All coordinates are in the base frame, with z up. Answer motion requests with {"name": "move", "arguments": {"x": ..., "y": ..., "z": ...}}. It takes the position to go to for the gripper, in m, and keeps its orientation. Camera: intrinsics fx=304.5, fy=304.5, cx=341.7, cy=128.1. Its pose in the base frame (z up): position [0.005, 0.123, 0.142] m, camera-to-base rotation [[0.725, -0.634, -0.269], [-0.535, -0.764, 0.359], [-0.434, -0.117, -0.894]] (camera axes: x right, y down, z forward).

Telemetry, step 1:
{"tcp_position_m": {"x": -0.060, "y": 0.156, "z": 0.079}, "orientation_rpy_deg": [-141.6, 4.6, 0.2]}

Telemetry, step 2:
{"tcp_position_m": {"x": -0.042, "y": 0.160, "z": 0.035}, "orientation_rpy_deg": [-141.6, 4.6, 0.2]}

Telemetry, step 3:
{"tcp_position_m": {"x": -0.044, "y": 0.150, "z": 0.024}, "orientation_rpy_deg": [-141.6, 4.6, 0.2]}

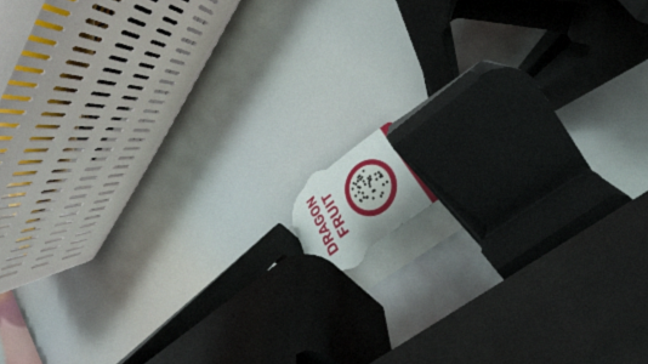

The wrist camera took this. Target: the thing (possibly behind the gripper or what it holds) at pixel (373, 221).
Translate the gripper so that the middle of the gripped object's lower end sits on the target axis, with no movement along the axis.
{"name": "move", "arguments": {"x": -0.050, "y": 0.140, "z": 0.024}}
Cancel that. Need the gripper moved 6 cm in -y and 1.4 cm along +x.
{"name": "move", "arguments": {"x": -0.030, "y": 0.090, "z": 0.024}}
